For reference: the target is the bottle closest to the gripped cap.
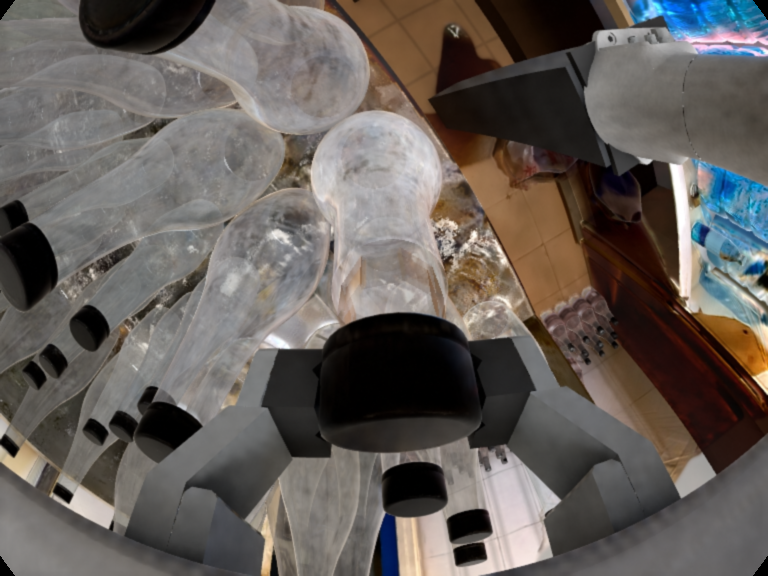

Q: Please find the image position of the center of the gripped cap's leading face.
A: (395,354)

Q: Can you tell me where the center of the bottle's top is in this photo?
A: (393,324)

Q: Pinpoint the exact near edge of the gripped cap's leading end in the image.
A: (389,311)

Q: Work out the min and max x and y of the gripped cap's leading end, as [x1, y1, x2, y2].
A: [322, 311, 467, 384]

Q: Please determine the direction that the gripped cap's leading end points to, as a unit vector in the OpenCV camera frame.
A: [-0.04, -0.76, 0.65]

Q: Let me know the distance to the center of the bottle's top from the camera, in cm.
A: 7.0 cm

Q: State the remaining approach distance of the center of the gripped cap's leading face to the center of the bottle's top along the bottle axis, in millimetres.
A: 6.6 mm

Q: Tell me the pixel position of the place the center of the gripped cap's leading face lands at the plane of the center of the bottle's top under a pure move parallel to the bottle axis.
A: (393,335)

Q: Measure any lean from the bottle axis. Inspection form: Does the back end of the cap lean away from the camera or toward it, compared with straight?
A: The back end leans 19° away from the camera.

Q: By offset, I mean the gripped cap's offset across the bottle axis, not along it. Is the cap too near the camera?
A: No

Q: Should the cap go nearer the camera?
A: Yes
